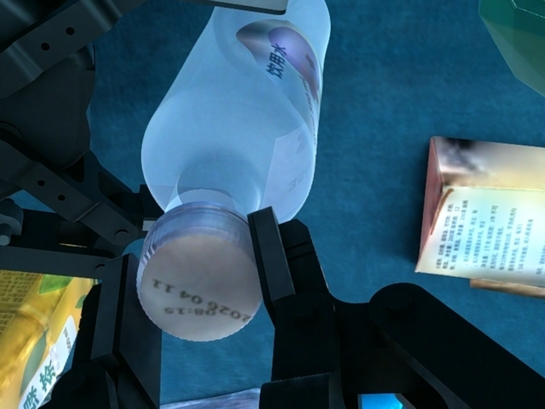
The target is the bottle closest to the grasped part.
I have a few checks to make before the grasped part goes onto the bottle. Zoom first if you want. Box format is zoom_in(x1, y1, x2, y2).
zoom_in(120, 140, 340, 360)
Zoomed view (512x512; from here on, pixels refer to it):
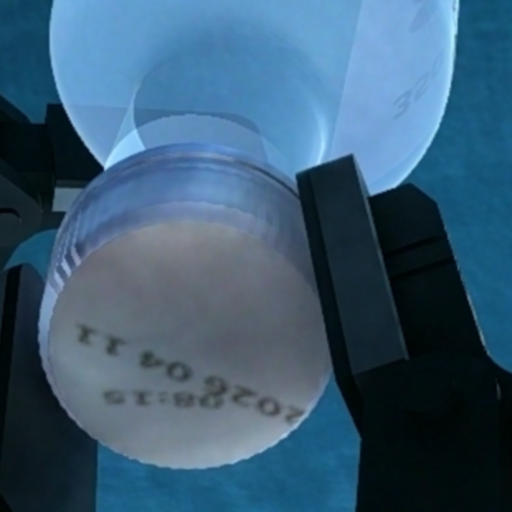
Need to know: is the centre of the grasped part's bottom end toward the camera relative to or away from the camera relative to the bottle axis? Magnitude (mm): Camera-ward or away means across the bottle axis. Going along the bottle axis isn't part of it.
away, 3.7 mm
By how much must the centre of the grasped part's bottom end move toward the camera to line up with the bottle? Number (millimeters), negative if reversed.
3.7
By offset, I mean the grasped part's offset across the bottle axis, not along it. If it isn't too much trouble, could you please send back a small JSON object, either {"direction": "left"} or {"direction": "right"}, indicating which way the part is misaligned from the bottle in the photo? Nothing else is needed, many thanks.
{"direction": "right"}
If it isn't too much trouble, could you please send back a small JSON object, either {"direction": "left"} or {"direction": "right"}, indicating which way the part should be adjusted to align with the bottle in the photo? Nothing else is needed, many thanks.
{"direction": "left"}
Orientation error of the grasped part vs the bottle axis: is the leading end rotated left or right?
left
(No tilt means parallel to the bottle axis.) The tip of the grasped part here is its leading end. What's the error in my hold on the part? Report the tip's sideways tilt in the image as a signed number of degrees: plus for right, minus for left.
-5.1°
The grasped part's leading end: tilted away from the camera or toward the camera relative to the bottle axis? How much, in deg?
away, 15.0 degrees
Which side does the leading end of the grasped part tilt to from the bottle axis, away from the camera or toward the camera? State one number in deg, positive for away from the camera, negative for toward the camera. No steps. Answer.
15.0
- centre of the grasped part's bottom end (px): (194, 274)
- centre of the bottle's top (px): (203, 203)
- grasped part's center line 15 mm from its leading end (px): (188, 333)
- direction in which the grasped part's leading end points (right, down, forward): [-0.06, -0.34, 0.94]
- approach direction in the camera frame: [0.11, -0.53, 0.84]
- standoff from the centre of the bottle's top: 8.7 mm
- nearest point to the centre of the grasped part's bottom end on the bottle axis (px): (188, 246)
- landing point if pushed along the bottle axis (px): (208, 231)
